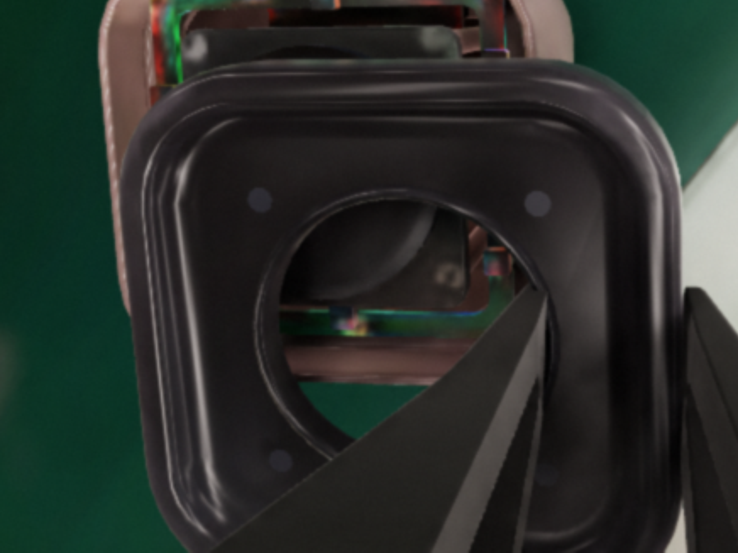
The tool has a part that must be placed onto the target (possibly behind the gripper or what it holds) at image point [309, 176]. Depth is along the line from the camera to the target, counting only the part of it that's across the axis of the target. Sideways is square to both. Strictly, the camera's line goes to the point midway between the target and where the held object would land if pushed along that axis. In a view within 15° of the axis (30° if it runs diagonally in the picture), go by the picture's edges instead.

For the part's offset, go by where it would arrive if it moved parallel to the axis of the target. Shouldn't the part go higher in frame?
Yes
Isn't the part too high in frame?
No
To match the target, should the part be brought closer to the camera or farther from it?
Farther
